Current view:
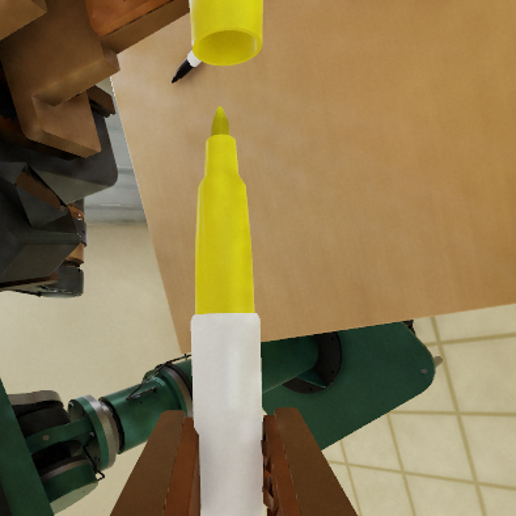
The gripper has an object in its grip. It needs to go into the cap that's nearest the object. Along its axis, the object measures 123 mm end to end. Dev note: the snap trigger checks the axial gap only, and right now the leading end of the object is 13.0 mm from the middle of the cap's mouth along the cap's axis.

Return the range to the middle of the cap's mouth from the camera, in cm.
8.6 cm
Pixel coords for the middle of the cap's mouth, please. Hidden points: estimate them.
(227, 48)
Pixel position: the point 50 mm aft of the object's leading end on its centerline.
(227, 394)
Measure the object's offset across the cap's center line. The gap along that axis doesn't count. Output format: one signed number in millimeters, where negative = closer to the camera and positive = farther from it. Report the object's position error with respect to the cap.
-9.0
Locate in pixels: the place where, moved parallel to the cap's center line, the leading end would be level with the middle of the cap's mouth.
(217, 19)
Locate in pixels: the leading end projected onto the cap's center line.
(229, 124)
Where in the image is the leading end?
(219, 108)
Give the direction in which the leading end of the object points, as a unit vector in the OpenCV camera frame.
[-0.03, -1.00, -0.01]
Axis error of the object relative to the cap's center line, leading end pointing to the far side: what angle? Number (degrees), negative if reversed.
+14
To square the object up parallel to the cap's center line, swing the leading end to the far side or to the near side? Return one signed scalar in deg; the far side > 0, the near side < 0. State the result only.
-14
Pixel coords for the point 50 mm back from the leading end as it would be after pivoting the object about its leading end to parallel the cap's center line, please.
(228, 377)
